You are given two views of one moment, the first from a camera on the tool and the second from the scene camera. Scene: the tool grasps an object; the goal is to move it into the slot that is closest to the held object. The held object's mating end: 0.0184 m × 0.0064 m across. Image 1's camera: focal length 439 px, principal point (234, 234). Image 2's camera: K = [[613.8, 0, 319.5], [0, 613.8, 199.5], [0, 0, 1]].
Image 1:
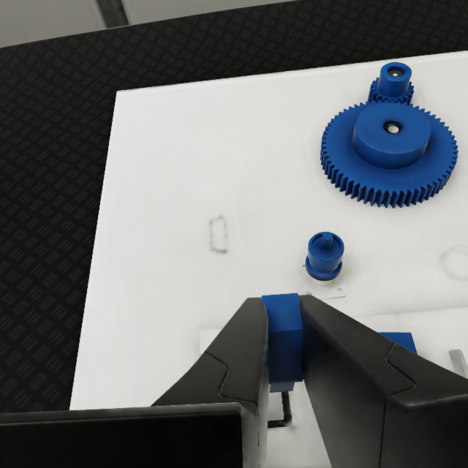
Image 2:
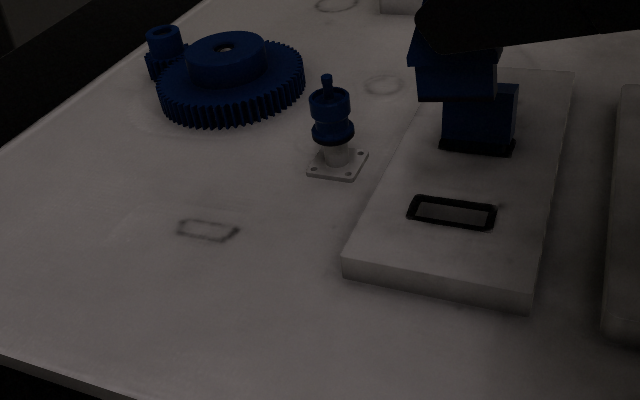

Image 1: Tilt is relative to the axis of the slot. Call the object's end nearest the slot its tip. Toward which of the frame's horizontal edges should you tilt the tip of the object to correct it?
Toward the top edge
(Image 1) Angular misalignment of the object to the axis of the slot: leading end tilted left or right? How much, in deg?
left, 4 deg
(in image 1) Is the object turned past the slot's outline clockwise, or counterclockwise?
counterclockwise
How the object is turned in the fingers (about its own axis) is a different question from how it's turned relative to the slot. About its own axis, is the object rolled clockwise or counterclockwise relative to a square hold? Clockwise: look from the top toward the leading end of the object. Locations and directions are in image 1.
counterclockwise
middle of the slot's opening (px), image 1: (270, 390)
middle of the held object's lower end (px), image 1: (276, 359)
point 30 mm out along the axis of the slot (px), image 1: (267, 364)
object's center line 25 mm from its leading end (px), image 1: (282, 315)
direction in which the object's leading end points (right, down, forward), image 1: [0.02, 0.64, 0.77]
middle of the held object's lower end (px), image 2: (457, 96)
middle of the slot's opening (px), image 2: (451, 212)
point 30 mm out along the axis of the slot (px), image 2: (453, 120)
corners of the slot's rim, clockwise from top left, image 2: (420, 199), (489, 209), (484, 227), (413, 215)
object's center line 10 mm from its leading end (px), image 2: (455, 57)
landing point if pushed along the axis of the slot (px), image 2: (454, 207)
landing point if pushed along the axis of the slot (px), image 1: (278, 391)
